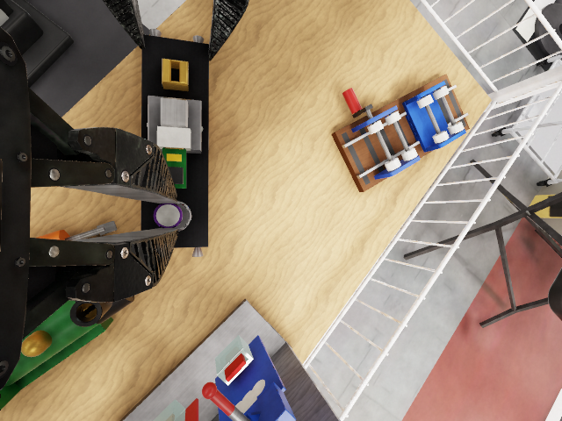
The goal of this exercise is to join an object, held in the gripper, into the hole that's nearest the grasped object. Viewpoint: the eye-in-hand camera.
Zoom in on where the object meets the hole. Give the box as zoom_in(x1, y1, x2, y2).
zoom_in(120, 150, 220, 250)
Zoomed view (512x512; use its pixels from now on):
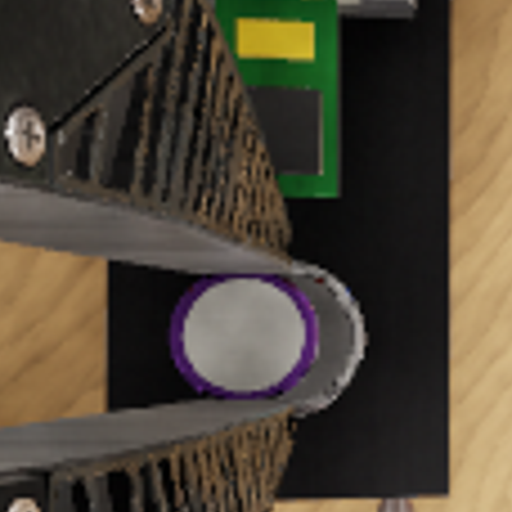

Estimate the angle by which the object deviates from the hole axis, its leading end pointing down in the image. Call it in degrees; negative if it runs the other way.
1.4

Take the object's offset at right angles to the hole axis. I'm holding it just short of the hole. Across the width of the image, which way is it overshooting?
To the left.

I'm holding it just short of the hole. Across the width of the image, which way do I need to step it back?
To the right.

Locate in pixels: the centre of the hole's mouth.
(279, 338)

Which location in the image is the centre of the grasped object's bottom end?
(249, 336)

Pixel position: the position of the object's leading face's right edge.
(319, 335)

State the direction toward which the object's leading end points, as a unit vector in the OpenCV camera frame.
[-0.30, 0.03, 0.95]

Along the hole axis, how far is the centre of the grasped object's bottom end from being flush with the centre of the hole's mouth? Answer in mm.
Unclear from nearly end-on: about 0 to 16 mm. A look from the side would settle it.

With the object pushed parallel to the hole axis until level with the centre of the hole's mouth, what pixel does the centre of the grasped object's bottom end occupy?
(257, 335)

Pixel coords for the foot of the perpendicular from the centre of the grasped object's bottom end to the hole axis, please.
(273, 340)
